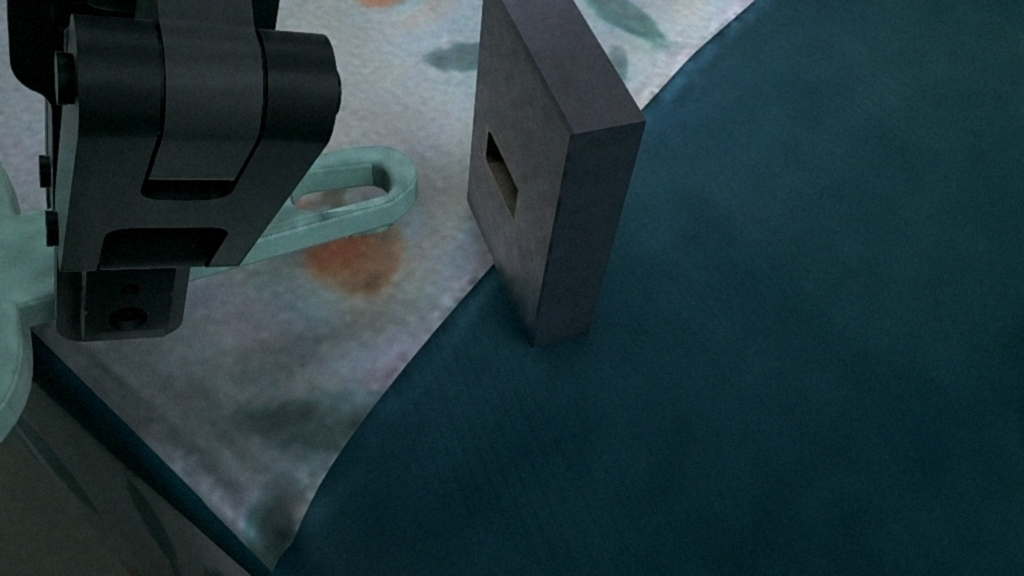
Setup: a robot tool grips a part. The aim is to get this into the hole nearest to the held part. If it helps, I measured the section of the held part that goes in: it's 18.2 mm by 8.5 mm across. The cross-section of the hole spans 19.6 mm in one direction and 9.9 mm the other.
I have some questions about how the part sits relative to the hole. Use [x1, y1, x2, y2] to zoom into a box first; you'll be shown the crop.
[220, 30, 520, 330]
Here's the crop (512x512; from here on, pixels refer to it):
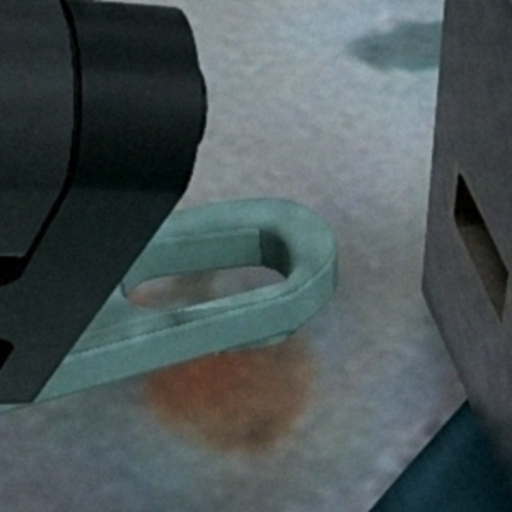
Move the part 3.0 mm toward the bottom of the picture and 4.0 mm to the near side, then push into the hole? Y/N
No. That move goes the wrong way. Move the part 3.0 mm toward the bottom of the picture and 4.0 mm to the far side. Then push it straight in.
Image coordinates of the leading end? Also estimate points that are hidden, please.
(335, 248)
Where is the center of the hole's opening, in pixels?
(479, 244)
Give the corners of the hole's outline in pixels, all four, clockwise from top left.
(458, 166), (508, 272), (501, 324), (453, 219)
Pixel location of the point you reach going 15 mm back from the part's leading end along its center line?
(217, 274)
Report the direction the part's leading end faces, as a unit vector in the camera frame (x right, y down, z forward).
[0.94, -0.24, 0.26]
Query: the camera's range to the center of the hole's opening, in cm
21.8 cm
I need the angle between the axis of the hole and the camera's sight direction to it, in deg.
73
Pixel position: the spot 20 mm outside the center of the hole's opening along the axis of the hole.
(331, 273)
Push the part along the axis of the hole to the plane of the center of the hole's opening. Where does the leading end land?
(484, 220)
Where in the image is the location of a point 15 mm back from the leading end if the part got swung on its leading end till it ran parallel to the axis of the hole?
(217, 271)
